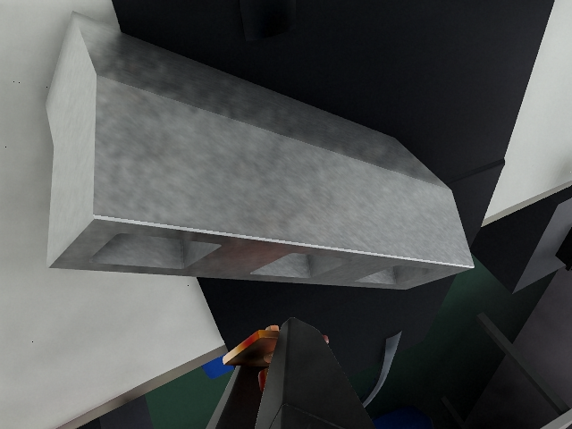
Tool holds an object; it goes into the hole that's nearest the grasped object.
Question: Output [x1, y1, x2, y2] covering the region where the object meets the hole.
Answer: [120, 139, 410, 429]
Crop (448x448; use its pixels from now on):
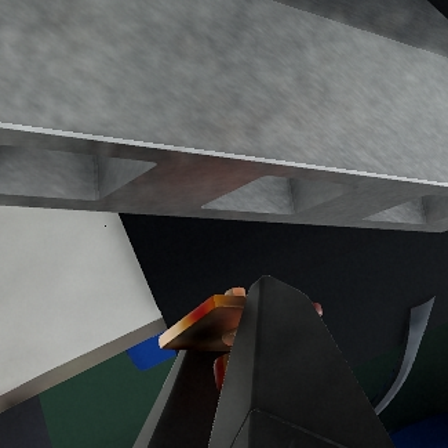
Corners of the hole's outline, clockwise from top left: (198, 208), (264, 175), (362, 186), (293, 214)
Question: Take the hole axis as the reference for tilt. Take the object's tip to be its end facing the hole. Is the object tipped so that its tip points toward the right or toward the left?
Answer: Its tip points toward the left.
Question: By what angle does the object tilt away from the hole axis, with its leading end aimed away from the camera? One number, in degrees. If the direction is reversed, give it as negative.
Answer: 13.5
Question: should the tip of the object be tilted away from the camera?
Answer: no
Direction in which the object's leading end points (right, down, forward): [-0.20, -0.79, 0.57]
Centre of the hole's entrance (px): (280, 197)
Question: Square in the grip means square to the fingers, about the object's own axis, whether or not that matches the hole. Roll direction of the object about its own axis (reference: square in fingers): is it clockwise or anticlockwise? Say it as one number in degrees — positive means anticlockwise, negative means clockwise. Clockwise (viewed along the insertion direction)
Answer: 0.8
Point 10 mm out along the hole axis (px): (288, 246)
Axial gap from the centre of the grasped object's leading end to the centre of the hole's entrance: 1.7 cm
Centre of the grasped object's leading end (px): (234, 291)
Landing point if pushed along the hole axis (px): (224, 205)
